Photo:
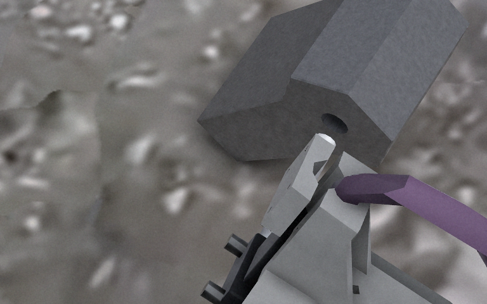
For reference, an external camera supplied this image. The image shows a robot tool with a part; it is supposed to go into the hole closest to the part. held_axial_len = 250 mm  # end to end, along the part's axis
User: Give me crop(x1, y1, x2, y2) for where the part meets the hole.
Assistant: crop(290, 80, 390, 180)
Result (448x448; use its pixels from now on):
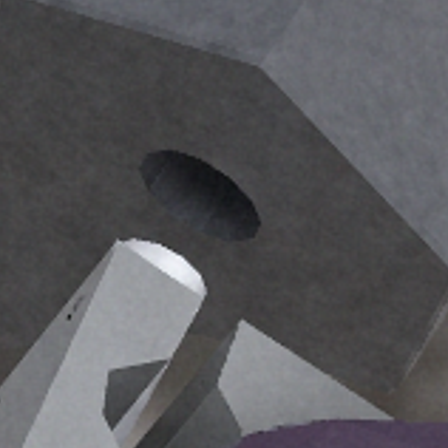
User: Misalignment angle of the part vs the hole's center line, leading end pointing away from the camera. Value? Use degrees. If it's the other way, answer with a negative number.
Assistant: +5
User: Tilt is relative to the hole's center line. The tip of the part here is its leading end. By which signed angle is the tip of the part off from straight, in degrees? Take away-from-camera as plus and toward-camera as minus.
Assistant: +5°
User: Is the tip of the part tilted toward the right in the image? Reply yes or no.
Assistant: no
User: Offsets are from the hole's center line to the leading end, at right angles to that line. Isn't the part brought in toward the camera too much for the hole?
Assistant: Yes
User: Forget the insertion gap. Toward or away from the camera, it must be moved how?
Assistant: Away from the camera
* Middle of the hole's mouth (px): (199,195)
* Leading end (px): (158,274)
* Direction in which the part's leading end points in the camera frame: [0.45, -0.75, 0.49]
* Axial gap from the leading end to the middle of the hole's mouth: 9 mm
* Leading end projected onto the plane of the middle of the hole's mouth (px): (212,194)
